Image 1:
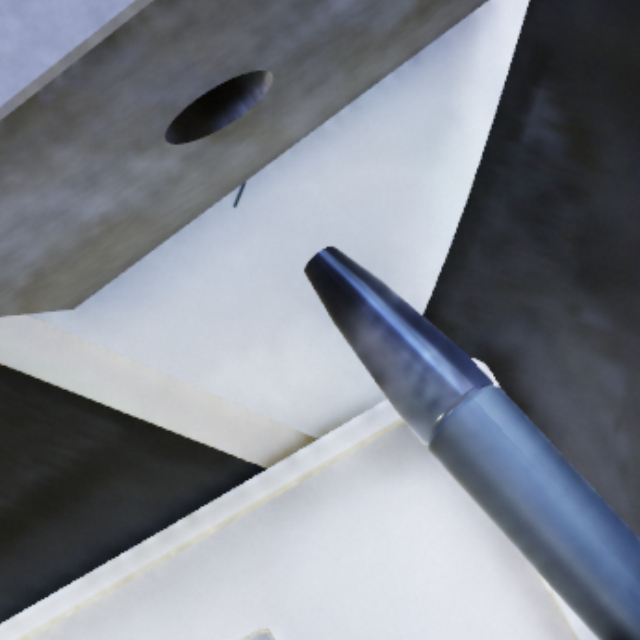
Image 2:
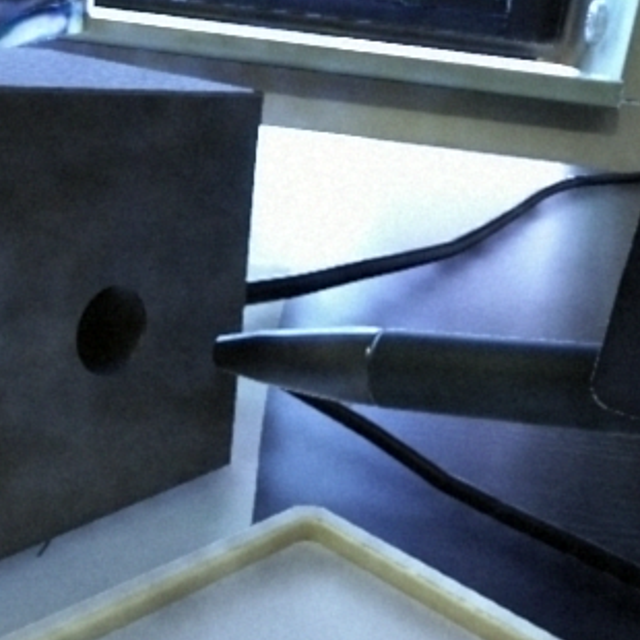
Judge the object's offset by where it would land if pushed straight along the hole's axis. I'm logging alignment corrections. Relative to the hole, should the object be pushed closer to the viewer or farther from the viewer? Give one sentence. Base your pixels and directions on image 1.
It should be pushed farther from the viewer.

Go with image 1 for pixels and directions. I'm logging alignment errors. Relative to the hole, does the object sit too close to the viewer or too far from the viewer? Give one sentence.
It sits too close to the viewer.

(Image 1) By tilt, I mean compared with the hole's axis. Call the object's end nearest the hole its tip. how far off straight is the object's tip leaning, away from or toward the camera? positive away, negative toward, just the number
+12°

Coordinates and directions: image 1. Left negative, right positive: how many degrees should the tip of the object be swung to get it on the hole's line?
8°

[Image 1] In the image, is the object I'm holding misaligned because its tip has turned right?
No
